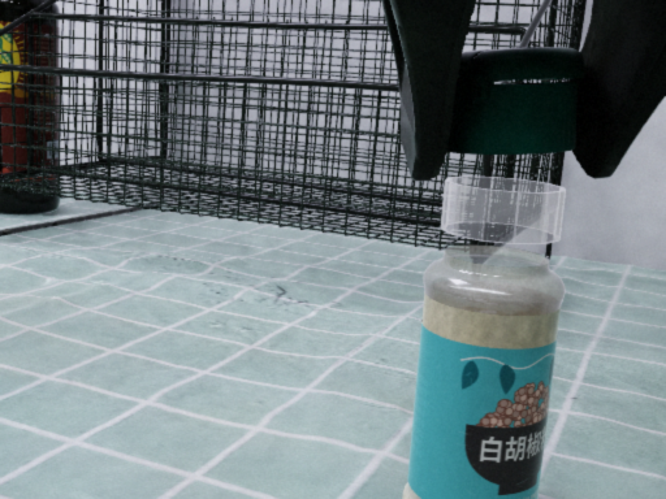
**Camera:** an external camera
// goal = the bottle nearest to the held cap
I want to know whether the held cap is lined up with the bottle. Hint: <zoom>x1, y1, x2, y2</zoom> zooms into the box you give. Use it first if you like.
<zoom>380, 0, 630, 250</zoom>
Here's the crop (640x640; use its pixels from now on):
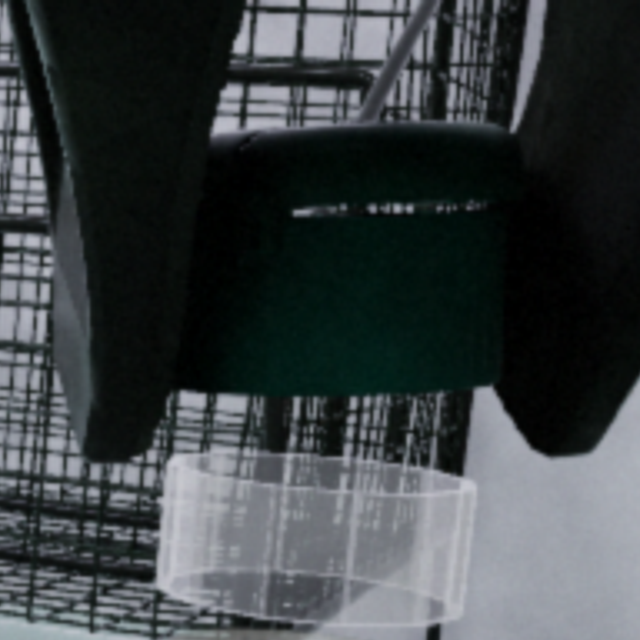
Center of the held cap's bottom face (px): [328, 383]
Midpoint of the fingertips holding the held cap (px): [316, 394]
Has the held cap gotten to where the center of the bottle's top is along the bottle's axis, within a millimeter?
No
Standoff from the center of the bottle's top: 9 mm
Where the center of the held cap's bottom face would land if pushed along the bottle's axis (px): [319, 471]
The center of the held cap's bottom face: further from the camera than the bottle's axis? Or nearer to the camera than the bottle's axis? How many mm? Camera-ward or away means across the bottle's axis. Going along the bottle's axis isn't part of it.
Can't tell exactly from this view: somewhere between 11 mm nearer and 3 mm further. A closer look or another angle would help.
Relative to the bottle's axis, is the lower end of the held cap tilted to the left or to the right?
Right
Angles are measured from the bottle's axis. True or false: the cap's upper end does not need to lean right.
false
